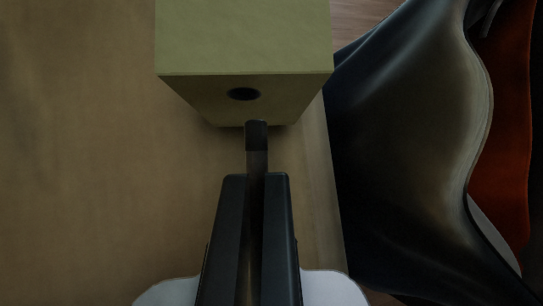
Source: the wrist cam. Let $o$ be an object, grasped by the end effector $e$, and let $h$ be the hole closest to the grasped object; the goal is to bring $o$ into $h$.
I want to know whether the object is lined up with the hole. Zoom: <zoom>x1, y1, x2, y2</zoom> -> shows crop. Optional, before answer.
<zoom>170, 60, 340, 230</zoom>
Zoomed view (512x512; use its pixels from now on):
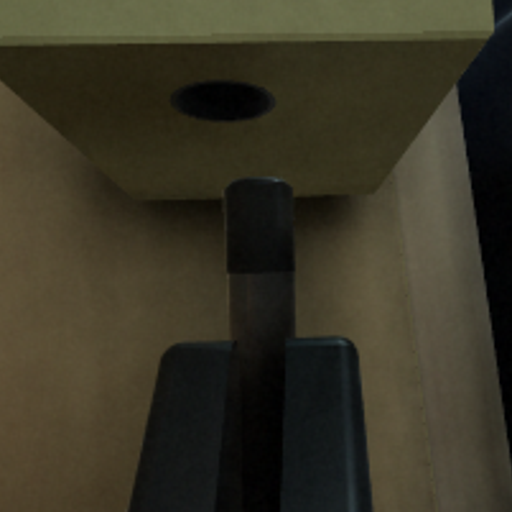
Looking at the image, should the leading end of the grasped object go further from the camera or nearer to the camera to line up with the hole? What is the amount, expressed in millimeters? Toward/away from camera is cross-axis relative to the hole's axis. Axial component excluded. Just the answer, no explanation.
0.1 mm nearer
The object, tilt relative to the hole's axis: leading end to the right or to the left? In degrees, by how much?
0.1° left
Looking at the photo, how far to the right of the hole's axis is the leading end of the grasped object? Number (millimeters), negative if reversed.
3.6
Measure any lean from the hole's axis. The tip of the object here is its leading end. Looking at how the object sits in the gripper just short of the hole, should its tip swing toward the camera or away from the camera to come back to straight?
Its tip should swing 7.9° away from the camera.
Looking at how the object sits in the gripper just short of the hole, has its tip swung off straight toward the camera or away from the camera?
Its tip has swung 7.9° toward the camera.
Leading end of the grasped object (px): (257, 180)
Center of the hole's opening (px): (223, 103)
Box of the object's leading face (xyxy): [222, 175, 292, 184]
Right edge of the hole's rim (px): (270, 103)
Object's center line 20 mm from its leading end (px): (263, 355)
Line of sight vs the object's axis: 83.0°
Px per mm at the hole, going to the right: 8.8
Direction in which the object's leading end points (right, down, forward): [-0.03, -1.00, -0.05]
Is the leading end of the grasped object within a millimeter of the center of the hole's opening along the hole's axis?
No
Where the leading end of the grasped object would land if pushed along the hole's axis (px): (255, 103)
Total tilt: 7.9°
